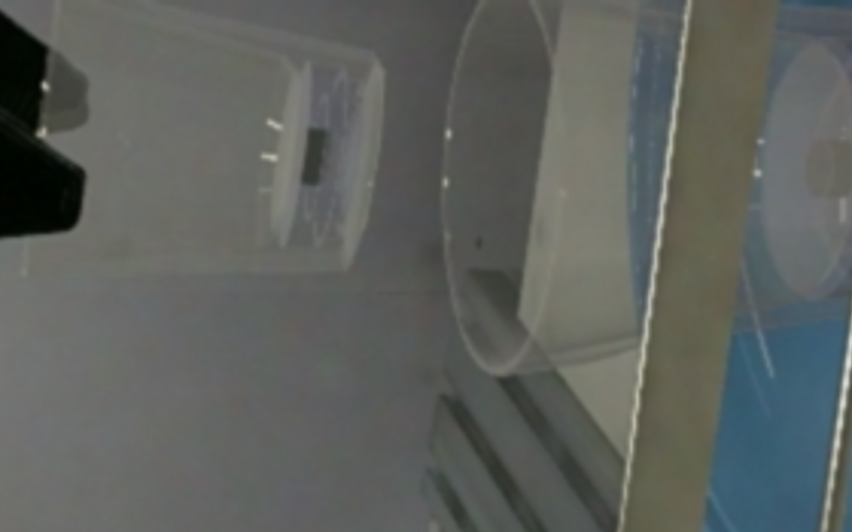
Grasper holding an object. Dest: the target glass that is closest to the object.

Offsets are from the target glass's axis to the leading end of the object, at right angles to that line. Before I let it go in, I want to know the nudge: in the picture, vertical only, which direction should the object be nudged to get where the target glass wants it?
Down
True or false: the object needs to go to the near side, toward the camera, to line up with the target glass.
True
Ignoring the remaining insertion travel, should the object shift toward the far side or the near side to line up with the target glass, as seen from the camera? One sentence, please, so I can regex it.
It should shift toward the near side.
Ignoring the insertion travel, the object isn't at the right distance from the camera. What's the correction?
Bring it closer to the camera.
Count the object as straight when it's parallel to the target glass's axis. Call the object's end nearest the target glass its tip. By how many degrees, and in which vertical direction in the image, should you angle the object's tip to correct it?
7.4° up
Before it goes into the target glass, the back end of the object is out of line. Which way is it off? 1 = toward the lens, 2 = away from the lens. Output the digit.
2
